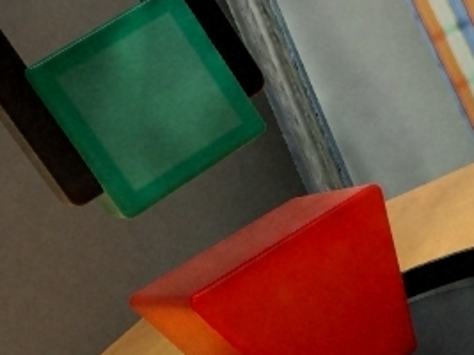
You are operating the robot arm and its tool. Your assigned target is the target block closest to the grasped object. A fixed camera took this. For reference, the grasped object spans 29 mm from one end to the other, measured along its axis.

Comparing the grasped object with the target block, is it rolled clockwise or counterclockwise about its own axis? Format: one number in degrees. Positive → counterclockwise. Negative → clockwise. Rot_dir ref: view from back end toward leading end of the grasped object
-9
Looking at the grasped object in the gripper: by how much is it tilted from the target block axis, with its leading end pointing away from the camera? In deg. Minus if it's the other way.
1
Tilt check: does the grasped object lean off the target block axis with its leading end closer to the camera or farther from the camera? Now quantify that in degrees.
Farther, 1 degree
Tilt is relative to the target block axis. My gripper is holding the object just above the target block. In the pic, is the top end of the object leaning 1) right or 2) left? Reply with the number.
2
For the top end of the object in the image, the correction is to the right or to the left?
right
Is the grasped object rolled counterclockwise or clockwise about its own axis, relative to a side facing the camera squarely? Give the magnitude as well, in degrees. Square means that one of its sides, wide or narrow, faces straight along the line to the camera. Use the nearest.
Counterclockwise, 9 degrees
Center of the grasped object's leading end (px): (187, 175)
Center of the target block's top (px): (248, 240)
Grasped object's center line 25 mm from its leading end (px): (105, 56)
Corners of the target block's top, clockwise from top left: (124, 298), (295, 195), (379, 180), (188, 298)
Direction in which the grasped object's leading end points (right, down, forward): [0.50, 0.83, 0.25]
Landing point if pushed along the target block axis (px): (230, 250)
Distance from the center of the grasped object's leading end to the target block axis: 4 mm
